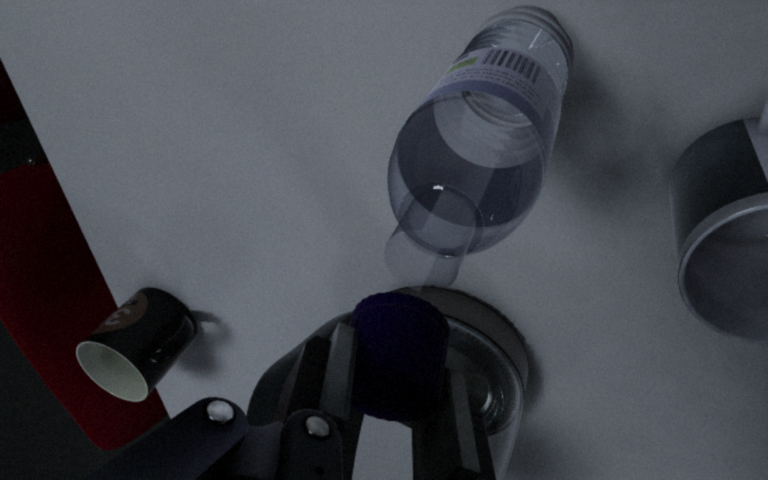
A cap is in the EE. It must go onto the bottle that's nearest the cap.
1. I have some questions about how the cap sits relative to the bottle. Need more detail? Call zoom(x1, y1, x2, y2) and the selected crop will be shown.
zoom(270, 100, 610, 440)
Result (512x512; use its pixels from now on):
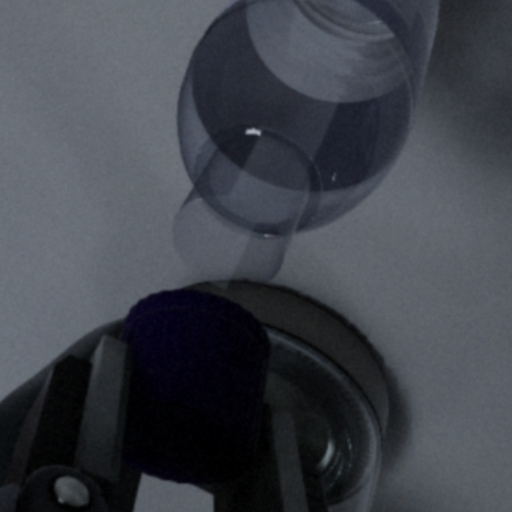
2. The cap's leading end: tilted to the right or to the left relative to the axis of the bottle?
Left
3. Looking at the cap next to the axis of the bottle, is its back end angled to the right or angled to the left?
Right
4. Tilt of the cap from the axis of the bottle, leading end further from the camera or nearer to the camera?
Nearer
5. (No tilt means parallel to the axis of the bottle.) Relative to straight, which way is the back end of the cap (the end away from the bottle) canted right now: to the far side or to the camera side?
Far side
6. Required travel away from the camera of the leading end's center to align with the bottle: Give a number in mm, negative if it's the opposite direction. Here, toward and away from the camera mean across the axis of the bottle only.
-8.2
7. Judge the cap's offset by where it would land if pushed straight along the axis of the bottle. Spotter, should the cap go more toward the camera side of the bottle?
Yes
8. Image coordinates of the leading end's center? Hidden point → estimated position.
[197, 335]
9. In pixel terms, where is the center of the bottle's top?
[255, 185]
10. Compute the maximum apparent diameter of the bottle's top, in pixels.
133
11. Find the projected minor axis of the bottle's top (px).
107
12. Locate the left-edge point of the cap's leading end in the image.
[126, 312]
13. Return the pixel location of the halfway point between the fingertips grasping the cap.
[172, 415]
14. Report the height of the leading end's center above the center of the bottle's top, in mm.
43.1
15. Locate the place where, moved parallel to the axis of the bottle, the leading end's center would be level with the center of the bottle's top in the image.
[253, 215]
